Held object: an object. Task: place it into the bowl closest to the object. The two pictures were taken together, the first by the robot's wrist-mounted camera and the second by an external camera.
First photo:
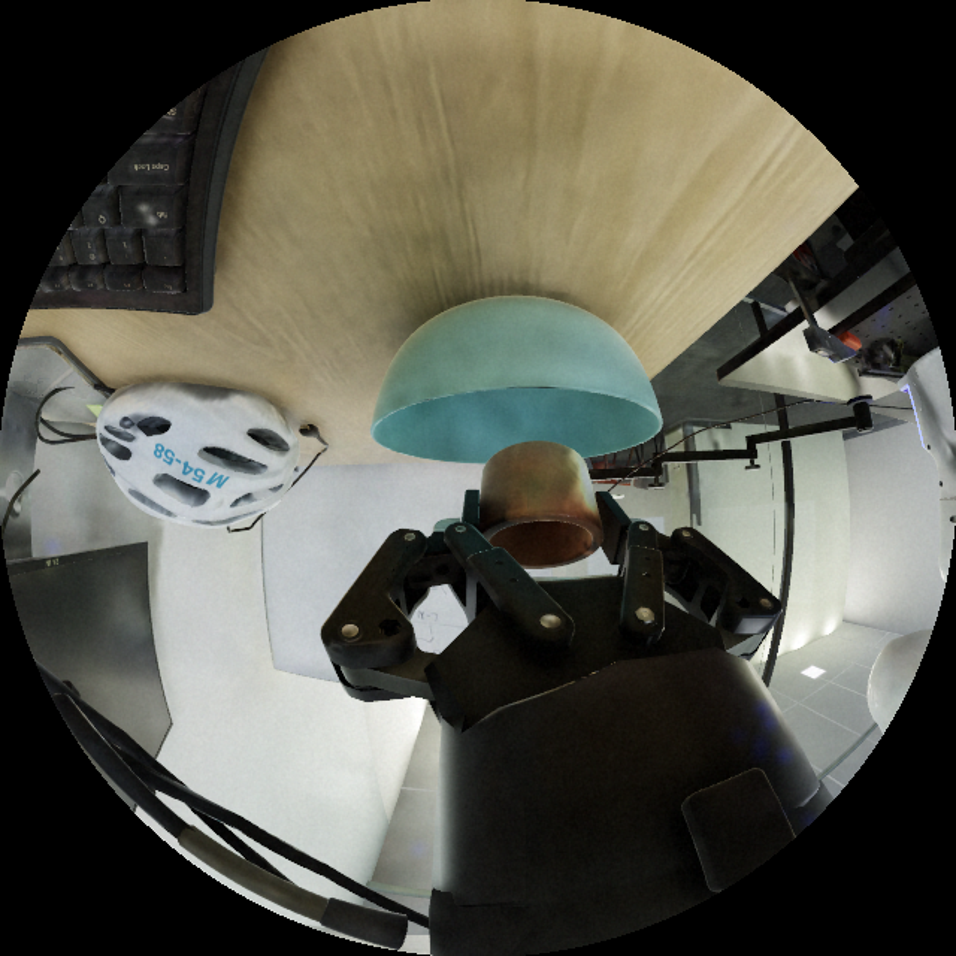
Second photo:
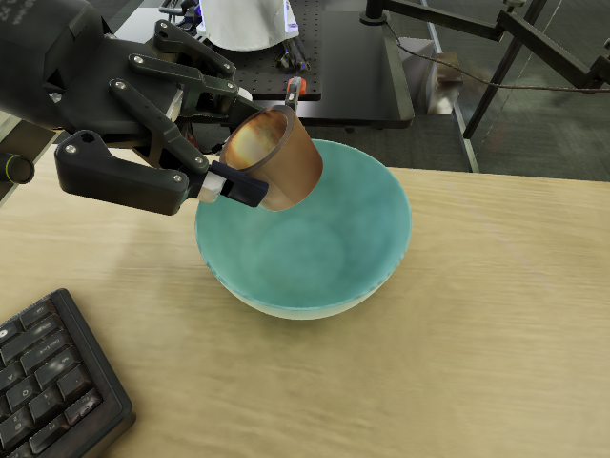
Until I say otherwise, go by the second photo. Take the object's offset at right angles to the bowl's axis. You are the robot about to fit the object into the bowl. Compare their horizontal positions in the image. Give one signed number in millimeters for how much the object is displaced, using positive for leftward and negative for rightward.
+10 mm

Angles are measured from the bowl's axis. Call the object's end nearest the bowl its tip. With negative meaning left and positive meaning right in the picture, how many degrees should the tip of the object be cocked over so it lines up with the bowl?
-30°

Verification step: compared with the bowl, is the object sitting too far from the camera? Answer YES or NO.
YES

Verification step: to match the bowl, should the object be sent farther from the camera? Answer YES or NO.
NO
